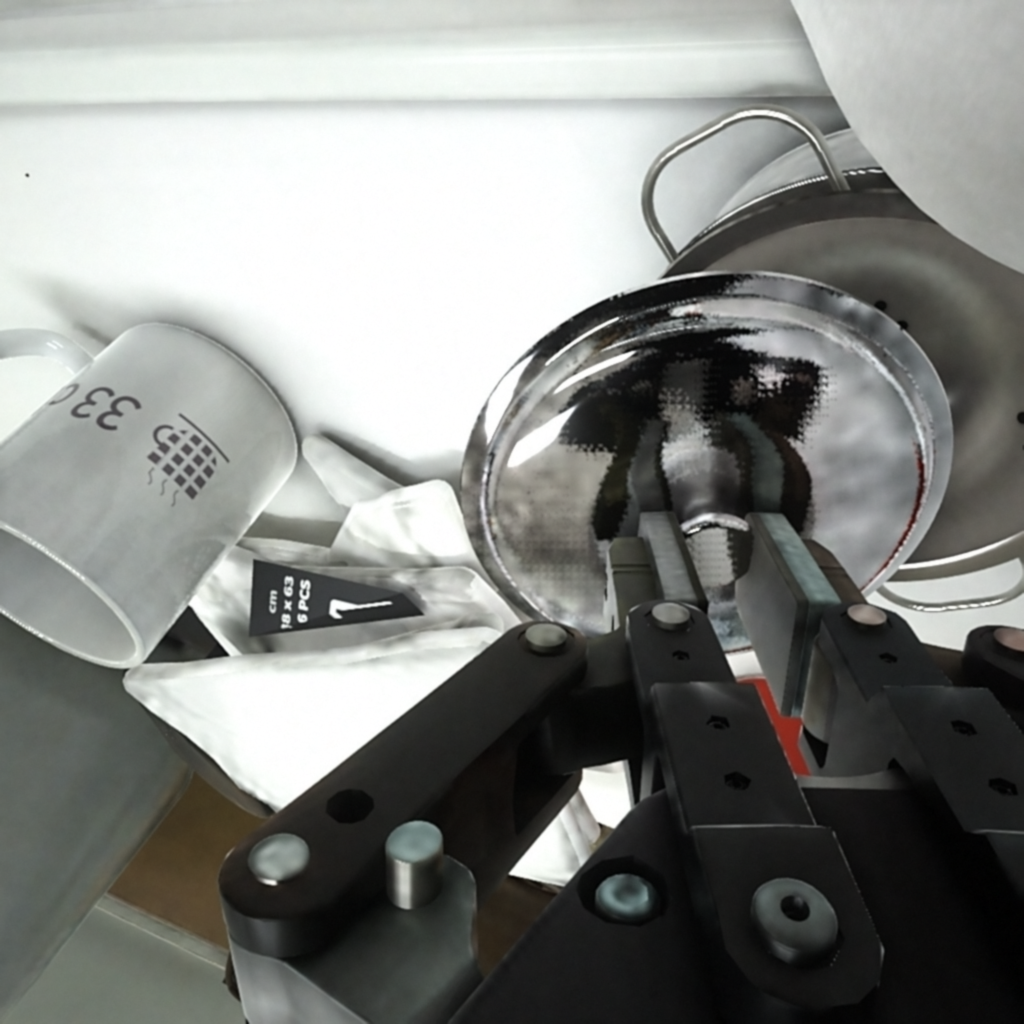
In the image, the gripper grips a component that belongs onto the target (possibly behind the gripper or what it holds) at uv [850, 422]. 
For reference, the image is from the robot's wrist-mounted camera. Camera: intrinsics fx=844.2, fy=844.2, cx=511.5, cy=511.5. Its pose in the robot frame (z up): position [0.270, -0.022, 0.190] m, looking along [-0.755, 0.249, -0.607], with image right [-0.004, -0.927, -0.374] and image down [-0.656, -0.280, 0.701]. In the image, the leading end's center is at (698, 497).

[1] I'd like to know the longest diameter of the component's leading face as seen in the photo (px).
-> 497
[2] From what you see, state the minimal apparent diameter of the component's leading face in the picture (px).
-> 379
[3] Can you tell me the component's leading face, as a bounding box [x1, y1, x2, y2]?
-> [460, 269, 949, 656]
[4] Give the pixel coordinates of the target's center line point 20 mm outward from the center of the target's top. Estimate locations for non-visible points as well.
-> (836, 488)
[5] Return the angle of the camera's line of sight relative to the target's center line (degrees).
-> 40
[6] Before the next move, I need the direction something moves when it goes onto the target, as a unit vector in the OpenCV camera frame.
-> [0.37, -0.70, 0.61]
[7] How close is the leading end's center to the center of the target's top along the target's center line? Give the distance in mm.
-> 25.0 mm
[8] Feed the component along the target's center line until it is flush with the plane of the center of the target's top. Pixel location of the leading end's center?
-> (725, 419)
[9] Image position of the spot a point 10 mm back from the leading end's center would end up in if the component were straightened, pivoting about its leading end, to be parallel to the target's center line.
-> (686, 532)
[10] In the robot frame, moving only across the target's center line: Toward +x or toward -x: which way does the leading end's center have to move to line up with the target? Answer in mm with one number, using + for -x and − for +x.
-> -7.5
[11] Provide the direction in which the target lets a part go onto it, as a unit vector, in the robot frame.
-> [0.00, 0.00, -1.00]
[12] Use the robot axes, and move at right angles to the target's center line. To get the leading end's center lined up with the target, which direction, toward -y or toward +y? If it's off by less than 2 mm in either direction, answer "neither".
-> -y
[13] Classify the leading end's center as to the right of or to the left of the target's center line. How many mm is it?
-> 24.9 mm left
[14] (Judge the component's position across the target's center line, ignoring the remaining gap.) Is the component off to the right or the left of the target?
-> It's off to the left.
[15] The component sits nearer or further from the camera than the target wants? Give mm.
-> Further, 6.7 mm.
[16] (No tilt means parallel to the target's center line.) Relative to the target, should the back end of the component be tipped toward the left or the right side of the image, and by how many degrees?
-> Toward the left side, 21 degrees
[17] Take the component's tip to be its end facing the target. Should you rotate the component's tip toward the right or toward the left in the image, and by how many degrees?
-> Toward the right, 21°
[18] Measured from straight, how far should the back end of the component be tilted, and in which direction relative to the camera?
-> 10°, away from the camera
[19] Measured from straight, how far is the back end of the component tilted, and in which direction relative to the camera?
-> 10°, toward the camera
